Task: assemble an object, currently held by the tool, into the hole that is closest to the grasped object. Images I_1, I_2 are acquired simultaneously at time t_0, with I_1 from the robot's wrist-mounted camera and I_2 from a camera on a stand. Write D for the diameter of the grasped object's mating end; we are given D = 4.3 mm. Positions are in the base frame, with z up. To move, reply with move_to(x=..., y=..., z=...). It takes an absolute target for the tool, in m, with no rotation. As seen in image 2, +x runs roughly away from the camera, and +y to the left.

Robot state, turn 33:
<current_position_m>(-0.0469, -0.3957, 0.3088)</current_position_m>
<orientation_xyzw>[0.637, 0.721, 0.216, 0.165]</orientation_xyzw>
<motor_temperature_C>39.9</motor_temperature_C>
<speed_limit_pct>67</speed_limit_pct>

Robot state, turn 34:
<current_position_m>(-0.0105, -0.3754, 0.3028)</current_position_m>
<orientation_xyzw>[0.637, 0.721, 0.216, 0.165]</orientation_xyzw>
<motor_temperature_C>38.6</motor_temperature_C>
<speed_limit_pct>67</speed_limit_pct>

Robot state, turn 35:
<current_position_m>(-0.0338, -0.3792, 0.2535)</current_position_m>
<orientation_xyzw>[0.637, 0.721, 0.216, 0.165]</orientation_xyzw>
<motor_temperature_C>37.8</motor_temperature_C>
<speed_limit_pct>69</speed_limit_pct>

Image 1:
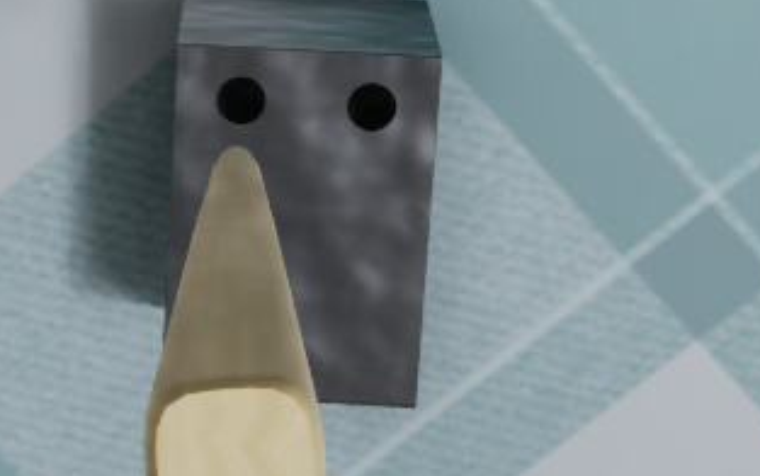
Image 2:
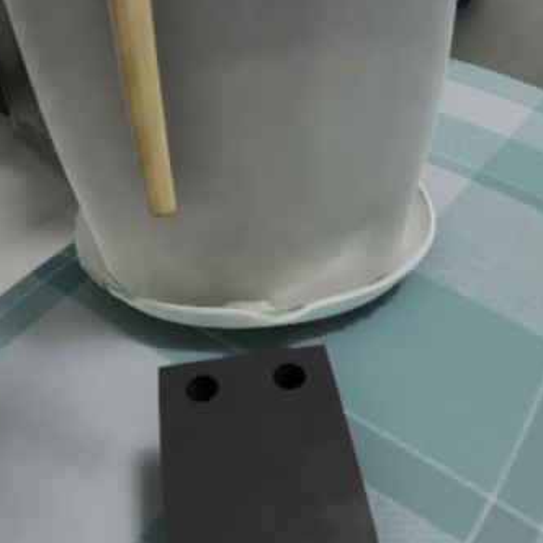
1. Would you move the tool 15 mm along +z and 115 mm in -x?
move_to(x=-0.1488, y=-0.3792, z=0.2685)
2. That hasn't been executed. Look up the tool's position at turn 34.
(-0.0105, -0.3754, 0.3028)
